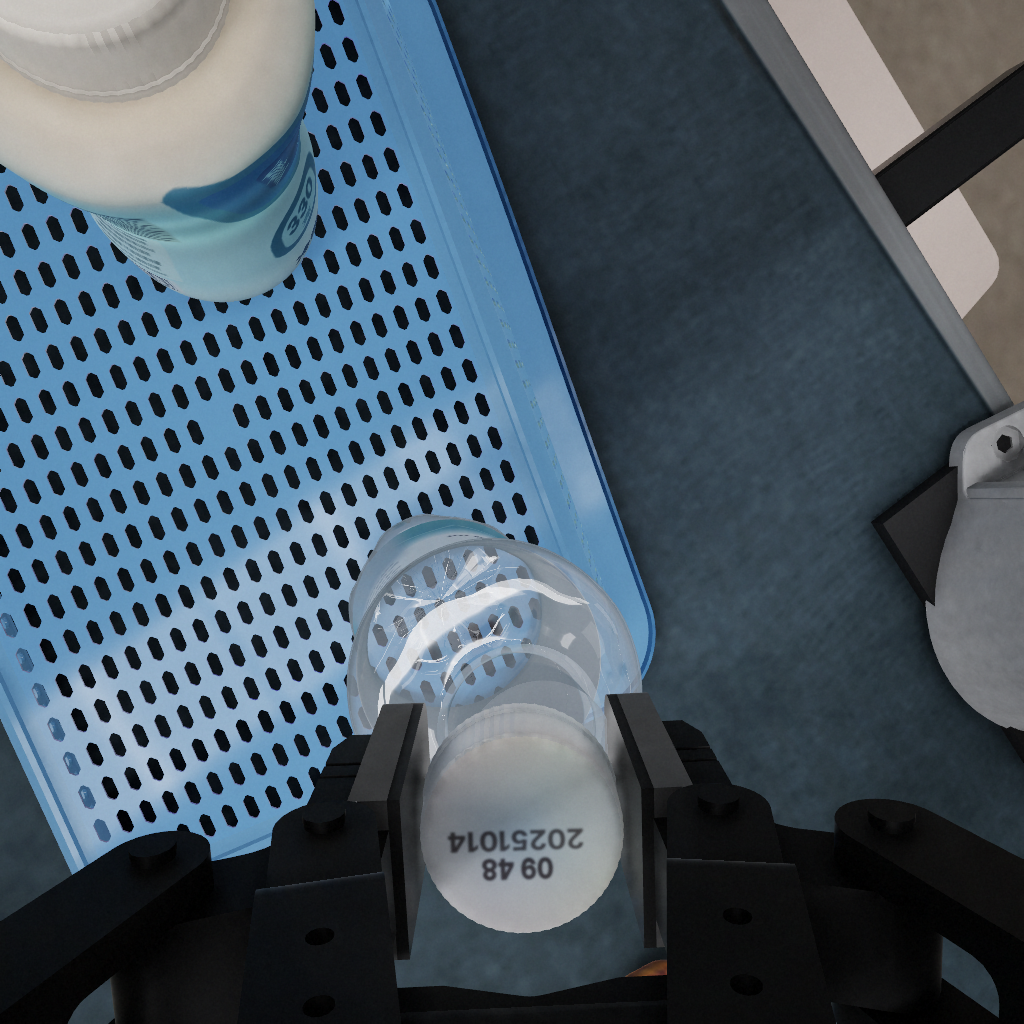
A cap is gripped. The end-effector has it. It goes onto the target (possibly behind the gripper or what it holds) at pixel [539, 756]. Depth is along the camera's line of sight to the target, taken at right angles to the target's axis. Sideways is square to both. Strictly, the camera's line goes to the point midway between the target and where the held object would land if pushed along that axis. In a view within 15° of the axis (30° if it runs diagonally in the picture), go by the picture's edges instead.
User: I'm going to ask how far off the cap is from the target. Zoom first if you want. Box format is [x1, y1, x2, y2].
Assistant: [200, 560, 630, 990]
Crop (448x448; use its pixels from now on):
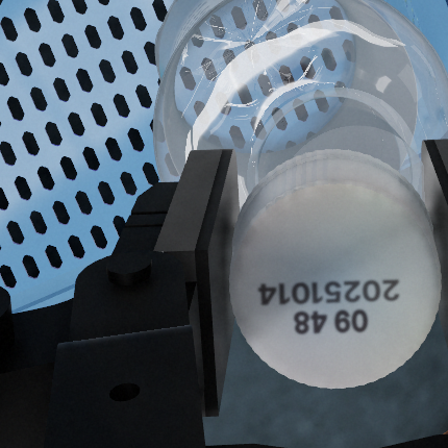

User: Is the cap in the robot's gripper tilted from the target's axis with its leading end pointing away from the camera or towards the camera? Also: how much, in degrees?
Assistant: Away, 6°

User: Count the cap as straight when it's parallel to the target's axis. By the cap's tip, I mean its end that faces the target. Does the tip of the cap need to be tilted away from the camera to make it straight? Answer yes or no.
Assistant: no

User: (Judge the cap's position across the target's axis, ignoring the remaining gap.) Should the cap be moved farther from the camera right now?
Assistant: No

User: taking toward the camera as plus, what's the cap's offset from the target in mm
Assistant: -2.7 mm

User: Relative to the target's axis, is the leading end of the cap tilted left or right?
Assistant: Right

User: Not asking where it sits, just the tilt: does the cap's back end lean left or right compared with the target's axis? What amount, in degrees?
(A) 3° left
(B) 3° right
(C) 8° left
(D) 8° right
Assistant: C
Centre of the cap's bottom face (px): (334, 249)
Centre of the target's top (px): (354, 205)
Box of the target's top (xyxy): [274, 126, 431, 282]
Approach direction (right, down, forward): [-0.18, -0.07, 0.98]
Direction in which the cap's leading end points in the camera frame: [0.00, -0.04, 1.00]
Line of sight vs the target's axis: 22°
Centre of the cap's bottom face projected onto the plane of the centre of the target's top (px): (329, 239)
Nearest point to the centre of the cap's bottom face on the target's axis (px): (359, 213)
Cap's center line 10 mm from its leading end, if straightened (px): (347, 275)
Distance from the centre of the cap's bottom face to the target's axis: 6.5 mm
